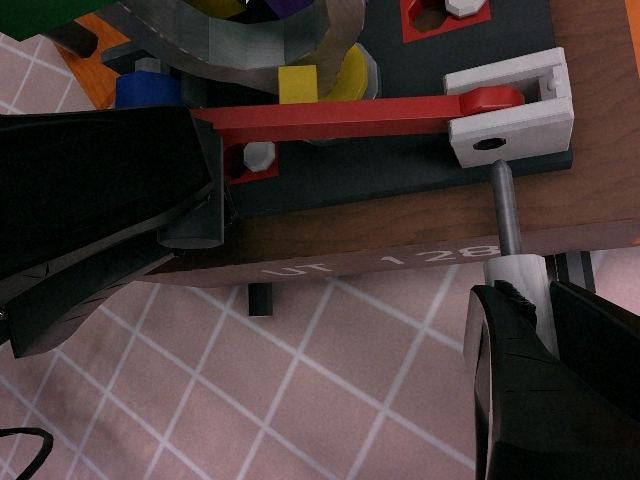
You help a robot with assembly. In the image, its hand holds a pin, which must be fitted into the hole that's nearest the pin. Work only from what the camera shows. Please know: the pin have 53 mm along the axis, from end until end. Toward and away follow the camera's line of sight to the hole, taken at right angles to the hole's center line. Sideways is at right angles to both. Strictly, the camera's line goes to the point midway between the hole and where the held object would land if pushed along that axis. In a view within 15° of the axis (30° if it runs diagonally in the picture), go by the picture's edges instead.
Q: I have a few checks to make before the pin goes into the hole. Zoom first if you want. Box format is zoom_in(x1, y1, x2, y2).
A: zoom_in(410, 110, 610, 310)
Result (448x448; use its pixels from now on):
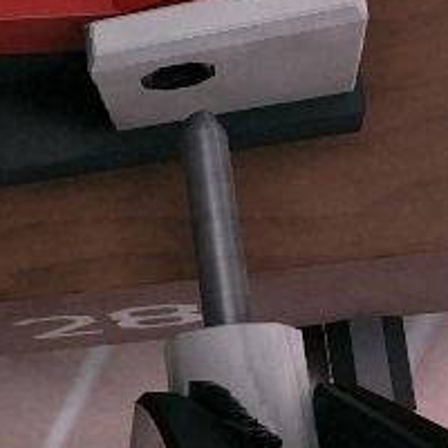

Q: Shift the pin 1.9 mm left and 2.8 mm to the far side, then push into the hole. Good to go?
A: No. That move goes the wrong way. Swing the pin's back end 4° to the far side, pivoting on its leading end. Shift the pin 1.9 mm left and 2.8 mm to the near side. Then push it straight in.
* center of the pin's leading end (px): (200, 114)
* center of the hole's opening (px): (177, 76)
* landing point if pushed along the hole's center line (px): (195, 81)
